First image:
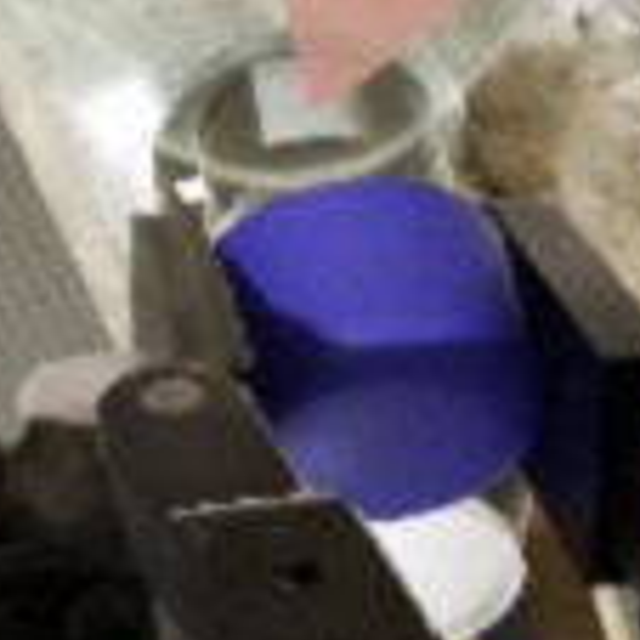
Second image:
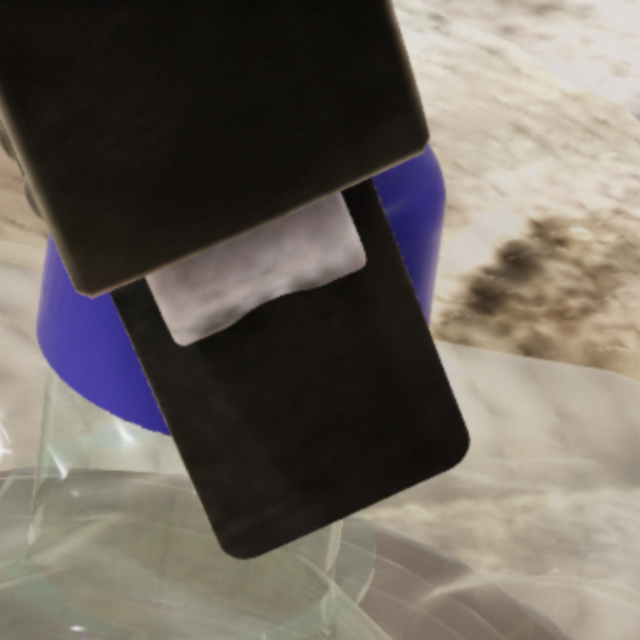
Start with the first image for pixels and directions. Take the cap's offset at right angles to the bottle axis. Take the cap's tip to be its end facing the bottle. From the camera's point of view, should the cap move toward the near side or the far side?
Toward the near side.
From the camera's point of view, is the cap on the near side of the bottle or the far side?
The far side.
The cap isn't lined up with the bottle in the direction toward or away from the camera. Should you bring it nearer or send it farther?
Nearer
